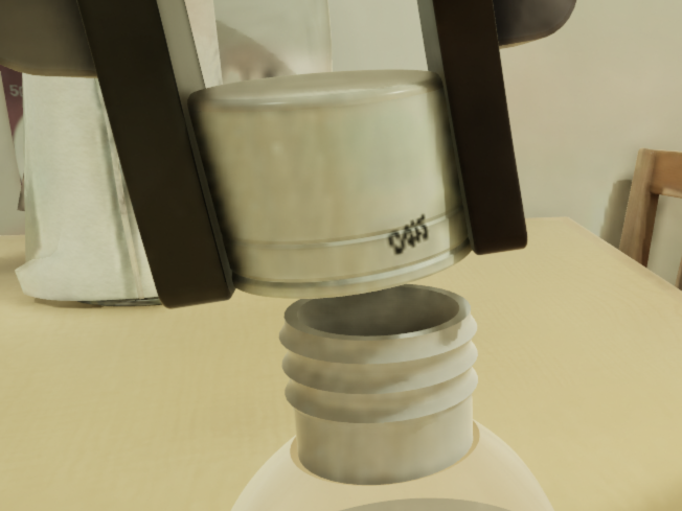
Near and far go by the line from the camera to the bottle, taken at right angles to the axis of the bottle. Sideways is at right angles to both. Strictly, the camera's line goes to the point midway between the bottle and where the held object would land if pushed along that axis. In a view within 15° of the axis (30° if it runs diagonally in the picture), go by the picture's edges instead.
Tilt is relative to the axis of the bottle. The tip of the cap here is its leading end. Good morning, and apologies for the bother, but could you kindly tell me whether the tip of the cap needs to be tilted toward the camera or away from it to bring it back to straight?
Toward
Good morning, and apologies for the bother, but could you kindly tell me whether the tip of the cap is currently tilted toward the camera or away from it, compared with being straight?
Away
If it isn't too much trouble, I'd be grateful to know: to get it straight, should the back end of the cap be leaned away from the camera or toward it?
Away
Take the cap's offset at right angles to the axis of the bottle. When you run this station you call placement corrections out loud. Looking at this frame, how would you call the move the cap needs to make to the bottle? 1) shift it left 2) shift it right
2
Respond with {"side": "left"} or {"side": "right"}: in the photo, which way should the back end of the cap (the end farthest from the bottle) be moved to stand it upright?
{"side": "right"}
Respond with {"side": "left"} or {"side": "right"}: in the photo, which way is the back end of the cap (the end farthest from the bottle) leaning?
{"side": "left"}
